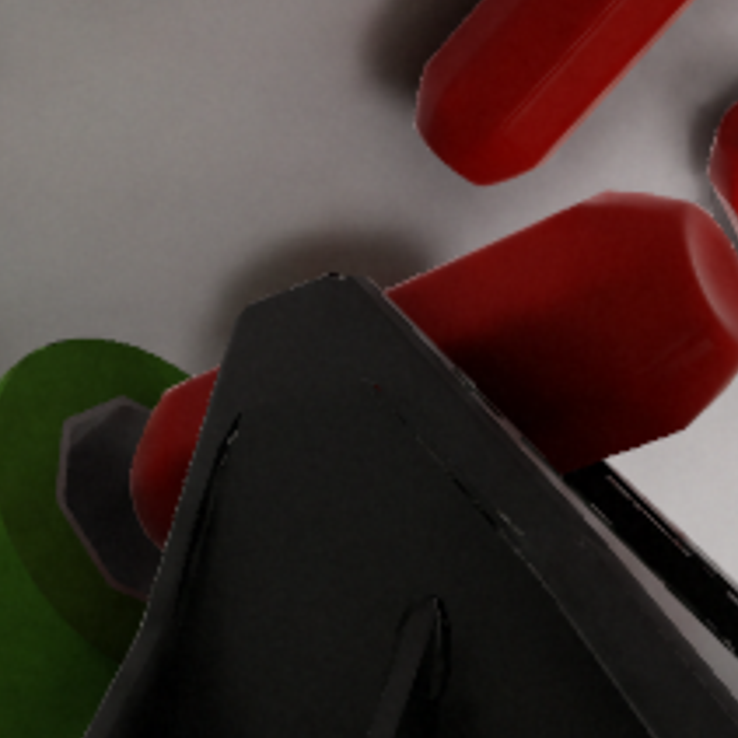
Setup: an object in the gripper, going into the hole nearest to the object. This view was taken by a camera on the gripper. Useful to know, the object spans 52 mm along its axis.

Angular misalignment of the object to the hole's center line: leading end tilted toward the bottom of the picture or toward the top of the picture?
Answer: up
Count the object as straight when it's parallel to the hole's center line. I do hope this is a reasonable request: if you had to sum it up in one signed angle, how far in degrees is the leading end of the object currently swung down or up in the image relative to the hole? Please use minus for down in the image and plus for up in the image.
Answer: +12°
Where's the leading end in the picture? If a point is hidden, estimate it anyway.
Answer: [175, 497]
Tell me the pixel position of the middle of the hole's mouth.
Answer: [155, 503]
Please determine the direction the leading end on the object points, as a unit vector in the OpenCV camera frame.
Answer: [-0.79, 0.39, 0.48]
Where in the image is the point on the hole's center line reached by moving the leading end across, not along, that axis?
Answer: [169, 492]
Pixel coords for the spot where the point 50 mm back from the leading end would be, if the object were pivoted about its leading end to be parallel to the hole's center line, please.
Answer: [622, 156]
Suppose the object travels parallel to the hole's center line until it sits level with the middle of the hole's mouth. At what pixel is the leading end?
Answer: [161, 509]
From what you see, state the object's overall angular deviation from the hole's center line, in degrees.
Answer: 12°
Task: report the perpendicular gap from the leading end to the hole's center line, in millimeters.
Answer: 1 mm
